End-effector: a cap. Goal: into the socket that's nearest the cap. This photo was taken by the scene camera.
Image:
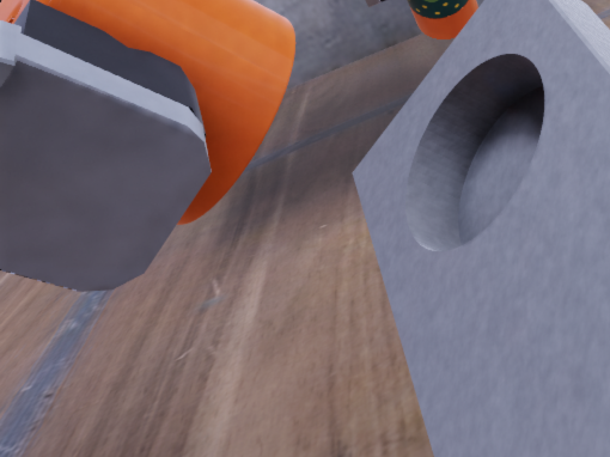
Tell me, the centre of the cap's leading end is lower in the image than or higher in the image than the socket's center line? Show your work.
Leading end at [228, 117], socket at [471, 148]
Gap along the axis ≈ 34.5 mm
Pushed straight in, it lands at [458, 218]
Its miss has a component of 68.2 px down in the image
Scale that way ≈ 7.16 px/mm
Offset = 68.2 / 7.16 = 9.5 mm
=> Lower

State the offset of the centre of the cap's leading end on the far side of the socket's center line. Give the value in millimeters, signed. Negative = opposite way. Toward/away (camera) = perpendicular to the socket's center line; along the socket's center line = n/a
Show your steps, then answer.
Leading end at [228, 117], socket at [471, 148]
Gap along the axis ≈ 34.5 mm
Pushed straight in, it lands at [458, 218]
Its miss has a component of 19.2 px closer to the camera
Scale that way ≈ 3.66 px/mm
Offset = 19.2 / 3.66 = 5.2 mm
=> -5.2
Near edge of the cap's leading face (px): [264, 138]
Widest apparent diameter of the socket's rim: 215 px
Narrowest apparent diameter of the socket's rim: 109 px
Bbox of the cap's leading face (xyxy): [164, 16, 295, 225]
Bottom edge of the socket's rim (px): [423, 246]
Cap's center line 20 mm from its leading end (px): [52, 37]
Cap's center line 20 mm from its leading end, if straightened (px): [50, 39]
